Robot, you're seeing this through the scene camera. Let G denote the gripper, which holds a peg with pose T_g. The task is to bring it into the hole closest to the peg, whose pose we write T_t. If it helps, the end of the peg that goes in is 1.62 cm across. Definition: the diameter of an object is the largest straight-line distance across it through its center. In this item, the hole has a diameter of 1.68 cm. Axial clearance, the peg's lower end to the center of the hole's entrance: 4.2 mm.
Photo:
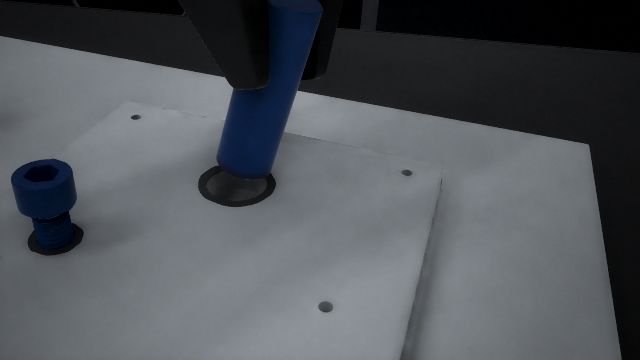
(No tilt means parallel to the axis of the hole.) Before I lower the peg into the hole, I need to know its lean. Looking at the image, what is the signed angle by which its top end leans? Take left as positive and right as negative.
-14°

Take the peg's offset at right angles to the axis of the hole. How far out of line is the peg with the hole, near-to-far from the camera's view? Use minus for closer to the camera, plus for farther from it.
+3.7 mm

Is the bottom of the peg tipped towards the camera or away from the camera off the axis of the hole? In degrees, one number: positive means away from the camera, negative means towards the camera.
3

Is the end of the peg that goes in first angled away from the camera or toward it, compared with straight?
away

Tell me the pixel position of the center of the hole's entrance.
(236, 183)

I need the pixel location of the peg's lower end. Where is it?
(243, 163)

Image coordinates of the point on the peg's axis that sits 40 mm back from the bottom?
(281, 36)

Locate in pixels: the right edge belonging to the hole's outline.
(267, 182)

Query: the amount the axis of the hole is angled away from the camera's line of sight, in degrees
56°

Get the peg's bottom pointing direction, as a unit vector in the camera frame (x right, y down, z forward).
[-0.30, 0.77, 0.56]

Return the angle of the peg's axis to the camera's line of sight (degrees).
55°

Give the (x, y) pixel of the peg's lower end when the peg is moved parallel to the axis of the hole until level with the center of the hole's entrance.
(243, 175)

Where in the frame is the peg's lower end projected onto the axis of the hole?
(236, 170)

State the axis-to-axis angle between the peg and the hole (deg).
14°
